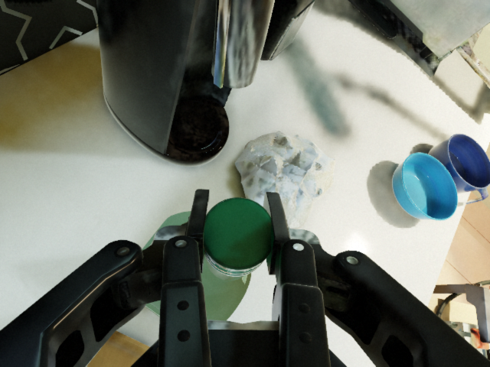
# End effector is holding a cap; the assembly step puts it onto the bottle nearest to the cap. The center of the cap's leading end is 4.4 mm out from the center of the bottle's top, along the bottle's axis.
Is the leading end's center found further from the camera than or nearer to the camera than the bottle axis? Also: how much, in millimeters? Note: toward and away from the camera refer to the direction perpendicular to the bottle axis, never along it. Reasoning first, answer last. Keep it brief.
Leading end at (235, 243), bottle at (229, 254)
Gap along the axis ≈ 4.4 mm
Pushed straight on, it lands at (232, 245)
Its miss has a component of 6.1 px further from the camera
Scale that way ≈ 1.92 px/mm
Offset = 6.1 / 1.92 = 3.2 mm
Final answer: further, 3.2 mm

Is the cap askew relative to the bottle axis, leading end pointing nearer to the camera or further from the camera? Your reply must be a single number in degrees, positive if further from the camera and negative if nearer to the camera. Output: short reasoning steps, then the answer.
Leading end at (235, 243)
20 mm back along its center line: (238, 233)
If it were straight, that would be at (250, 236)
The difference has a component of 9.0 px nearer to the camera
At about 2.17 px/mm, that's 9.0 / 2.17 = 4.1 mm
Its rear end leans asin(4.1 / 20) = 12° that way, so its leading end points further from the camera
Final answer: 12

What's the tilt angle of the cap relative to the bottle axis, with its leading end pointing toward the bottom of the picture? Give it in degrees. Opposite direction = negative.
10

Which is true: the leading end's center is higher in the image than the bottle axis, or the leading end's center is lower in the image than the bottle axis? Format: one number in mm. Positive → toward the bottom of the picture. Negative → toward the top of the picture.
-3.3
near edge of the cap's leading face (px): (206, 258)
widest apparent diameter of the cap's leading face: 64 px
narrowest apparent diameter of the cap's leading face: 63 px
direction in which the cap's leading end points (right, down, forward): [-0.08, 0.40, 0.91]
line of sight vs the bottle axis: 19°
